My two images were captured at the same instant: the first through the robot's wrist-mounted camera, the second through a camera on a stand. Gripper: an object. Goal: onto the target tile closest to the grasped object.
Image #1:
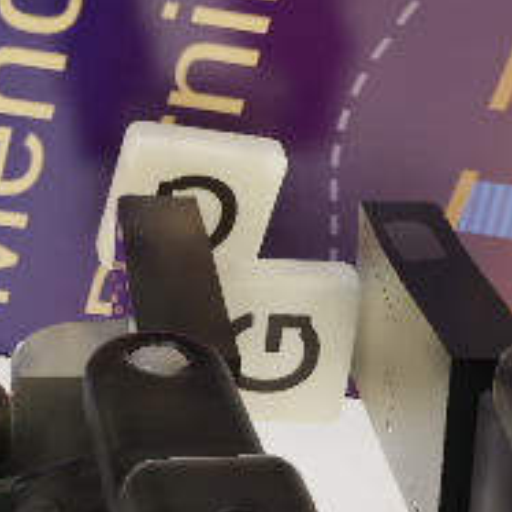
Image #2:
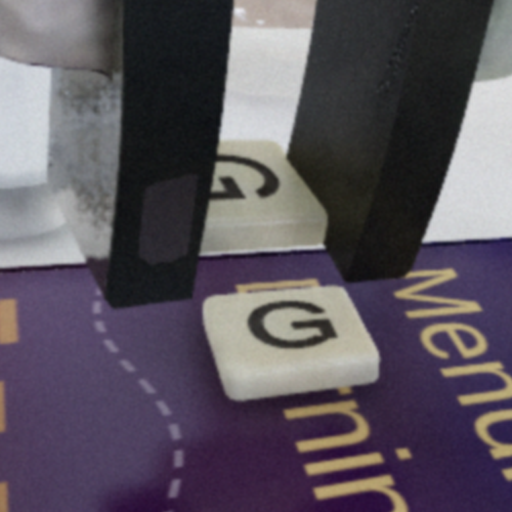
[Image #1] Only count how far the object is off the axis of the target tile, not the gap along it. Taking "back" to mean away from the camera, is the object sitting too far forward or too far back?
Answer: too far back
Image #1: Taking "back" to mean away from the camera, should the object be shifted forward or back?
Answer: forward
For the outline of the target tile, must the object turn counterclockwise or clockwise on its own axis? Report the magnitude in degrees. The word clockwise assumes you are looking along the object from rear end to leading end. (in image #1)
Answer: clockwise, 8 degrees
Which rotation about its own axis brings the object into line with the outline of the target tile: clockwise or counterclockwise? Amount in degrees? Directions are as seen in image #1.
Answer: clockwise, 8 degrees
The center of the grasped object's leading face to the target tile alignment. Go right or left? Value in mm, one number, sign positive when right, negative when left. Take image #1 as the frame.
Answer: -3.9
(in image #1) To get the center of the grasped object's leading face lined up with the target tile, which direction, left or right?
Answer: left
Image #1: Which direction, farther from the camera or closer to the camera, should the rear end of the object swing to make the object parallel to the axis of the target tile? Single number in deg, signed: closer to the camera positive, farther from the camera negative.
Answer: -8
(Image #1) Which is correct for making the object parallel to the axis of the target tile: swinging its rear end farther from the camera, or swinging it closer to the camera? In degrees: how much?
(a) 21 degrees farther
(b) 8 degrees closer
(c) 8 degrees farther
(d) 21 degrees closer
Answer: c
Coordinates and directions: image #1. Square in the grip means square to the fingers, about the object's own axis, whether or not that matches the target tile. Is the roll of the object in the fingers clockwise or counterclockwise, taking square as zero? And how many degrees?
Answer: clockwise, 2 degrees
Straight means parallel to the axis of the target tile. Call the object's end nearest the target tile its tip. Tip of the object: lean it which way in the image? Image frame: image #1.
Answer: Left
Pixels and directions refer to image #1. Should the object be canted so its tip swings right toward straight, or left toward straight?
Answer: Left
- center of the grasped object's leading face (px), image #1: [262, 332]
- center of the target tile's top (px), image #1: [192, 216]
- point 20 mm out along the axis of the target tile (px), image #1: [221, 321]
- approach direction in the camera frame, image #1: [-0.07, -0.53, 0.85]
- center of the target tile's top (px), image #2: [290, 324]
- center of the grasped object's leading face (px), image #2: [225, 207]
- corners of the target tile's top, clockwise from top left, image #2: [199, 293], [344, 281], [384, 356], [226, 375]
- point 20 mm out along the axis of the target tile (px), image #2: [290, 185]
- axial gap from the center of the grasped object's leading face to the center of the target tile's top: 15.2 mm
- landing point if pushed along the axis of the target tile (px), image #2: [229, 311]
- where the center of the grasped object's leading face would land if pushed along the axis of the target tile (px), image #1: [237, 253]
